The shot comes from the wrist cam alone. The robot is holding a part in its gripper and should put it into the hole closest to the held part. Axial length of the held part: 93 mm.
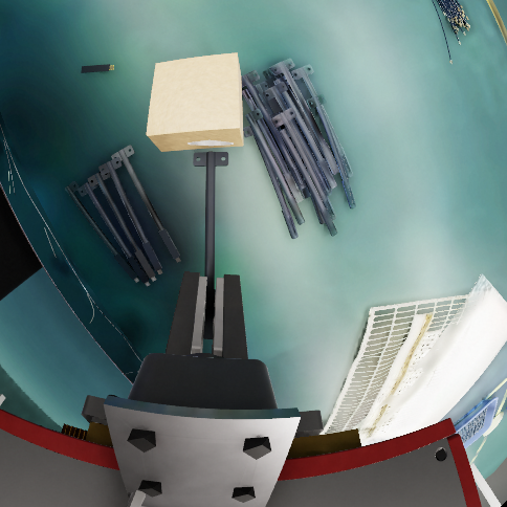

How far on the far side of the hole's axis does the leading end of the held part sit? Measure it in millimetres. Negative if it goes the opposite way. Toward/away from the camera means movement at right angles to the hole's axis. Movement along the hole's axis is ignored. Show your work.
Leading end at [210, 152], hole at [210, 143]
Gap along the axis ≈ 3.6 mm
Pushed straight in, it lands at [210, 145]
Its miss has a component of 2.9 px to the far side
Scale that way ≈ 0.81 px/mm
Offset = 2.9 / 0.81 = 3.6 mm
Answer: +3.6

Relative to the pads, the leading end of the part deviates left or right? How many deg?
3 degrees left

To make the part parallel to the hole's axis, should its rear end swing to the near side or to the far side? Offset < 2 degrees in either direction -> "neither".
neither

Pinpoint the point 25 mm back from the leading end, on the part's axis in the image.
[210, 199]

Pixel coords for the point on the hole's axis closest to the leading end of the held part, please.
[210, 149]

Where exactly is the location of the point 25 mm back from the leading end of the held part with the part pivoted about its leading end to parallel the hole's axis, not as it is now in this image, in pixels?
[210, 199]
